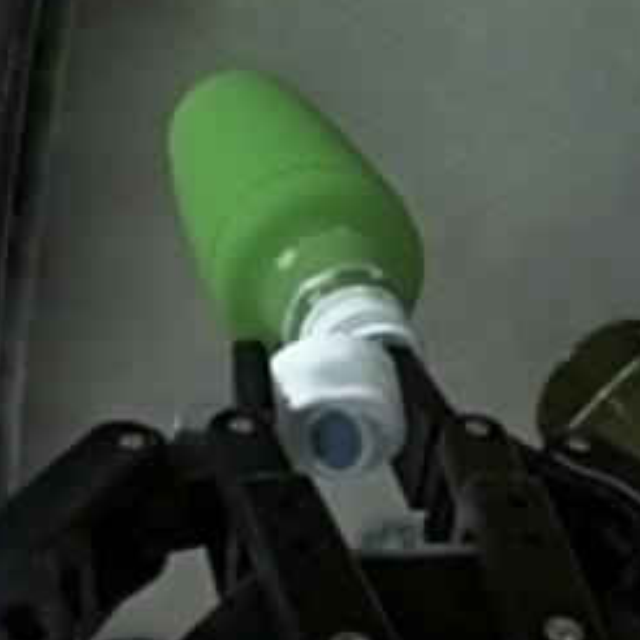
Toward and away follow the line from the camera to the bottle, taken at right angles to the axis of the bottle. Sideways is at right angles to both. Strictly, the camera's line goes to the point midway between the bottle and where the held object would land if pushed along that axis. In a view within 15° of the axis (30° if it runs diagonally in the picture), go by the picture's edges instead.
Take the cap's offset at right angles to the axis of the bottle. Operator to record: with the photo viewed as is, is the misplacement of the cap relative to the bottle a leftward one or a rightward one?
Leftward

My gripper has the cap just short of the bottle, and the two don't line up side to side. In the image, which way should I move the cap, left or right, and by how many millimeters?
Right, 10 mm

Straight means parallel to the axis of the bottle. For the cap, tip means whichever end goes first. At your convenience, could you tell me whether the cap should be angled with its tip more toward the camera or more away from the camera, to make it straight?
Away

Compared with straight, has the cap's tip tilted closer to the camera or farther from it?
Closer to the camera.

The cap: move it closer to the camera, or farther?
Farther

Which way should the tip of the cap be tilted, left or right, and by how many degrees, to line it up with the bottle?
Left, 12.6 degrees
